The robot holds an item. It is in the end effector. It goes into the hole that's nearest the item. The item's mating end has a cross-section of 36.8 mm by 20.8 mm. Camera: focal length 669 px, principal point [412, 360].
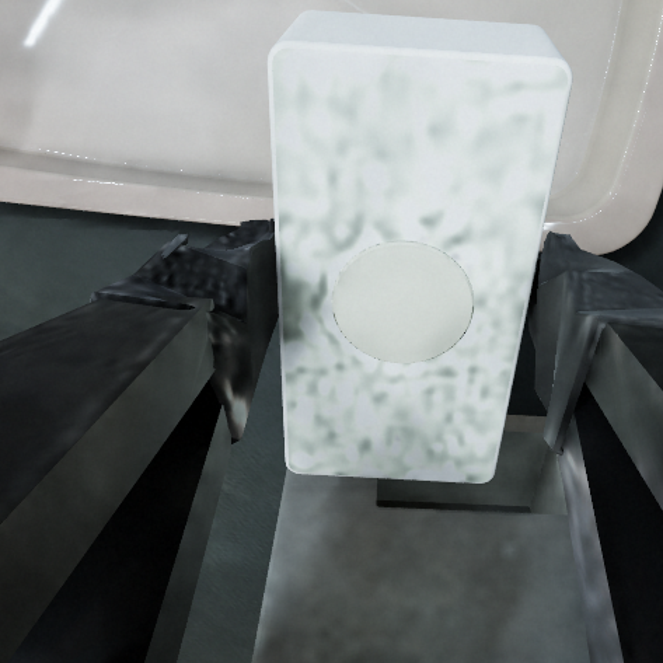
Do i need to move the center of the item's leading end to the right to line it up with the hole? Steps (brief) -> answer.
Leading end at [392, 439], hole at [469, 467]
Gap along the axis ≈ 10.6 mm
Pushed straight in, it lands at [389, 475]
Its miss has a component of 78.7 px to the left
Scale that way ≈ 4.97 px/mm
Offset = 78.7 / 4.97 = 15.8 mm
So: yes
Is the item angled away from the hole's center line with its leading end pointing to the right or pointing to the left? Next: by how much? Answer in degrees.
1° right
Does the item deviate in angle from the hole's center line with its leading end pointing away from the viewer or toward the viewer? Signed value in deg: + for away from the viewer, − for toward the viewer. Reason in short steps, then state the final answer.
If it were straight, the item would be seen about 42° from end-on
It's seen about 47° from end-on
Its back end leans 47 - 42 = 5° away from the viewer, so its leading end points toward the viewer
So: -5
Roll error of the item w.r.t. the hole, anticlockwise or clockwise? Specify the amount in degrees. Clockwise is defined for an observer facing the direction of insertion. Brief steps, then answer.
Across its leading end, its midline runs from [296, 434] to [487, 445]
Matched to the hole, that would run from [295, 435] to [487, 443]
So it's rolled about 1° clockwise
So: 1° clockwise
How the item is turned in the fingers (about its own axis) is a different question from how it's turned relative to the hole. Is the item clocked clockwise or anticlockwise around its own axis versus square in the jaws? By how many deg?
0°
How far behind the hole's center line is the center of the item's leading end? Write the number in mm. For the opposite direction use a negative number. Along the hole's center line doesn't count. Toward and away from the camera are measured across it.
-5.0
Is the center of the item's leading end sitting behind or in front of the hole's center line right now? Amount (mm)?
5.0 mm in front
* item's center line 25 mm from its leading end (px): [398, 330]
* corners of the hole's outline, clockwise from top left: [380, 425], [552, 433], [569, 515], [376, 506]
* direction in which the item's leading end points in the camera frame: [-0.06, 0.80, 0.60]
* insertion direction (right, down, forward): [-0.07, 0.75, 0.65]
